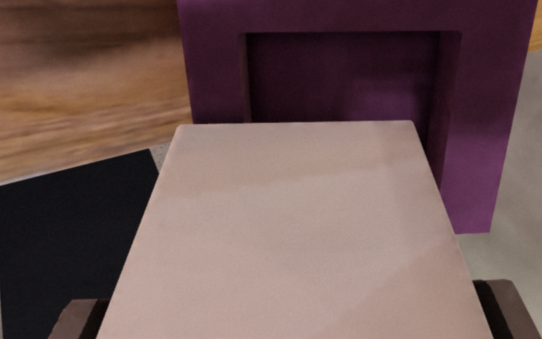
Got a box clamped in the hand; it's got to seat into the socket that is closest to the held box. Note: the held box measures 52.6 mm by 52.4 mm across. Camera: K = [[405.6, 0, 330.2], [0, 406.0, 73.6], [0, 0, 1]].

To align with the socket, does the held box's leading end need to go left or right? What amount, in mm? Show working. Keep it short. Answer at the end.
Leading end at (299, 199), socket at (348, 130)
Gap along the axis ≈ 10.4 mm
Pushed straight in, it lands at (298, 175)
Its miss has a component of 54.3 px left
Scale that way ≈ 3.63 px/mm
Offset = 54.3 / 3.63 = 15.0 mm
Final answer: Right, 15.0 mm
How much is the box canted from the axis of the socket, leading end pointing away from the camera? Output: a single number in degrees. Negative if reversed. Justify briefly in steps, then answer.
Leading end at (299, 199)
30 mm back along its center line: (299, 322)
If it were straight, that would be at (300, 305)
The difference has a component of 19.1 px farther from the camera
At about 3.63 px/mm, that's 19.1 / 3.63 = 5.3 mm
Its back end leans asin(5.3 / 30) = 10° that way, so its leading end points closer to the camera
Final answer: -10
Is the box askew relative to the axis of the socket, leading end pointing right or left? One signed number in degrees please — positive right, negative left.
1
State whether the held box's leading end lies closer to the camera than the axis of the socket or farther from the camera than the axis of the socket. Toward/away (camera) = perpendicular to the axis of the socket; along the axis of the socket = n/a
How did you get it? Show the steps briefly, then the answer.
Leading end at (299, 199), socket at (348, 130)
Gap along the axis ≈ 10.4 mm
Pushed straight in, it lands at (298, 175)
Its miss has a component of 38.2 px farther from the camera
Scale that way ≈ 3.07 px/mm
Offset = 38.2 / 3.07 = 12.4 mm
Final answer: Farther
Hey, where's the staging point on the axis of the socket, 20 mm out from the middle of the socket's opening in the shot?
(359, 176)
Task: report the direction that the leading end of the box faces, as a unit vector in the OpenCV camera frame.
[-0.07, -0.54, 0.84]
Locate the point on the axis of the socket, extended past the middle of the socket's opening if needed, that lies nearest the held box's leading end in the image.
(353, 152)
